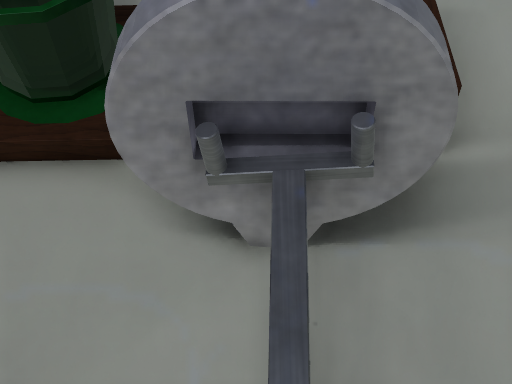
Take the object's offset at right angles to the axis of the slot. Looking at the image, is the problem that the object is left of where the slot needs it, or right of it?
It's right of it.
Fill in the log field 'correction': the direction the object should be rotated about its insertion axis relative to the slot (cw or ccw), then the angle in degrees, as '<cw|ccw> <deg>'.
cw 6
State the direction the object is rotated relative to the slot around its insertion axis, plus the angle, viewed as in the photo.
counterclockwise, 6°
